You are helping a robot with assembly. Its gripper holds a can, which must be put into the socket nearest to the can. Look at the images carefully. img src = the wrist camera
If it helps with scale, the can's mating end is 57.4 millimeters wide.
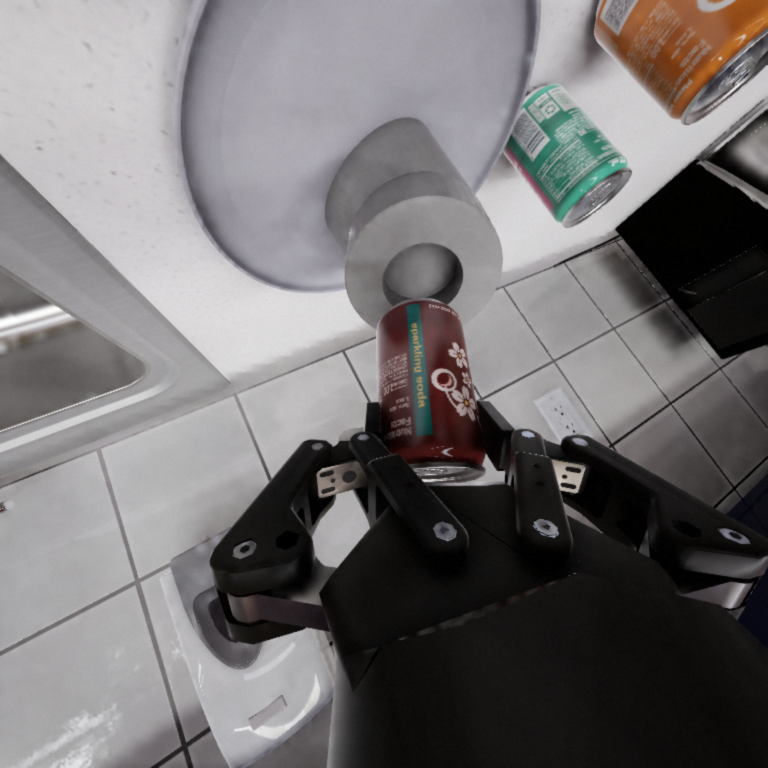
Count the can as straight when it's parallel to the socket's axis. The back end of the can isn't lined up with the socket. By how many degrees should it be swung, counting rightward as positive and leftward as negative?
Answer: +2.4°
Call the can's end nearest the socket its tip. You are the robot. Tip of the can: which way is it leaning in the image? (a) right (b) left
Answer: a
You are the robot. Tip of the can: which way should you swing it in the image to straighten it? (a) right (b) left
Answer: b
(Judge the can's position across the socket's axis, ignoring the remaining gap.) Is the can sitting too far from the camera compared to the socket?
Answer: Yes
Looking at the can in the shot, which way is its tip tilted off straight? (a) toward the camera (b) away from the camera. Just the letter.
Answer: a
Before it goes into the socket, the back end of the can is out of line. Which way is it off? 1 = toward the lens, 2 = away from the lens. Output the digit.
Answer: 2
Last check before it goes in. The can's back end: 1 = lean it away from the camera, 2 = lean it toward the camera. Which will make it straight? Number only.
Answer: 2
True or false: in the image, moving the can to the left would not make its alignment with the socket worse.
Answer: False
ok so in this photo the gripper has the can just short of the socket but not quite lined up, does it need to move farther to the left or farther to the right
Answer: farther to the right
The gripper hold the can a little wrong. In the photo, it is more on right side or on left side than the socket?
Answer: Left side
